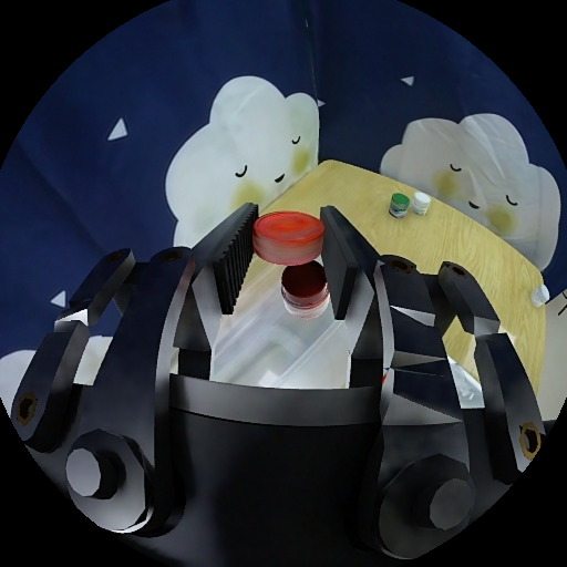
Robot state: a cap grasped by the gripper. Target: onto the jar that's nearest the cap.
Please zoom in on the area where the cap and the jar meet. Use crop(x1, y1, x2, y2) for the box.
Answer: crop(240, 180, 370, 310)
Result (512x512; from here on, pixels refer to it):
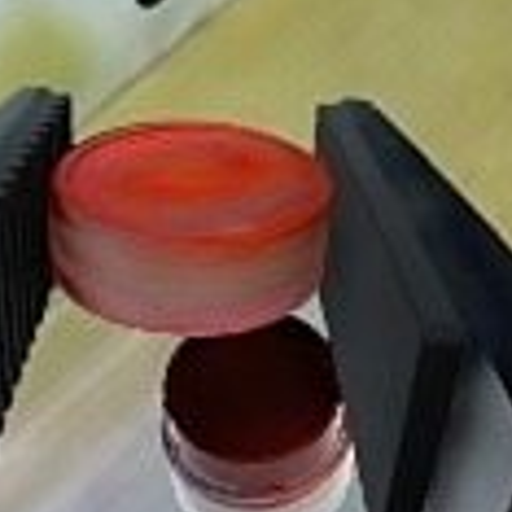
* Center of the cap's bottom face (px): (187, 256)
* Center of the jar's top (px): (253, 382)
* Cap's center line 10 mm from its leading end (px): (189, 184)
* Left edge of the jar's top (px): (162, 395)
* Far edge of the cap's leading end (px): (174, 194)
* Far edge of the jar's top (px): (240, 309)
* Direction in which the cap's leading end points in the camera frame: [-0.01, 0.74, 0.67]
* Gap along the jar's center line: 31.1 mm
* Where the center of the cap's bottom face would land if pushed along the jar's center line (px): (212, 386)
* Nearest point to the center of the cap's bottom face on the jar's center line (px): (238, 250)
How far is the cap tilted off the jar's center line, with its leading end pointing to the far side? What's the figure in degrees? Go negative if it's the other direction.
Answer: -17
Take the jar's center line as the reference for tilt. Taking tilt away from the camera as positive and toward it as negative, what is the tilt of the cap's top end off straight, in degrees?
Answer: +17°
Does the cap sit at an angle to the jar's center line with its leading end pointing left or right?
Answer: Left
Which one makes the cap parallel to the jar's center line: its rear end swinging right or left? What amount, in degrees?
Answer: Left, 10°
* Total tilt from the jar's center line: 20°
